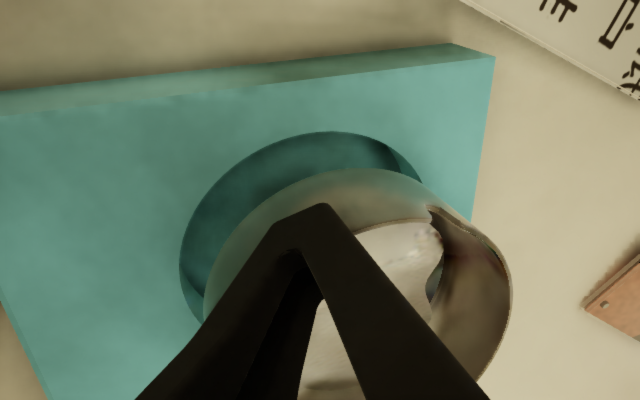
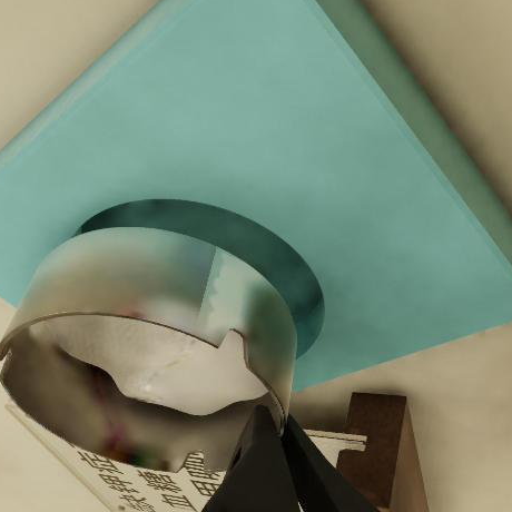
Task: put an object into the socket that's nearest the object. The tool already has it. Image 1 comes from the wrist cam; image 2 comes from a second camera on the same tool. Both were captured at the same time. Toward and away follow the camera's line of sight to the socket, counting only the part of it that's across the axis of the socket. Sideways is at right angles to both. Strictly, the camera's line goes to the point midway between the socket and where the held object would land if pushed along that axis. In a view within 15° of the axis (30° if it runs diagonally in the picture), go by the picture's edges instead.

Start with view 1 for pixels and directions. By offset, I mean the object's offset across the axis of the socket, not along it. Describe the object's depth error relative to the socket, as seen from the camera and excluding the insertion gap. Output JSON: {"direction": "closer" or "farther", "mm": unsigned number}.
{"direction": "farther", "mm": 6}
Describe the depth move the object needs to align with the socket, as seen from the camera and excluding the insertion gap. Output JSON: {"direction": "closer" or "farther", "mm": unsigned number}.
{"direction": "closer", "mm": 6}
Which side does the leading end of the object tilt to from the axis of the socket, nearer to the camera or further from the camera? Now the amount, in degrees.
further, 0.4 degrees
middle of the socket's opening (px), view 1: [314, 255]
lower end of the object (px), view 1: [337, 285]
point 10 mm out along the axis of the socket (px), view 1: [325, 274]
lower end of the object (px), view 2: [165, 322]
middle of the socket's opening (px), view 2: [192, 301]
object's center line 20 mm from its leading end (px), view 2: [149, 376]
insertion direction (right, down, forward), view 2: [0.17, -0.76, 0.62]
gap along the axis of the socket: 11 mm
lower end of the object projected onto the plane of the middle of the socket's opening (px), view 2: [173, 296]
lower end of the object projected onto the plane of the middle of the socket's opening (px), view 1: [325, 266]
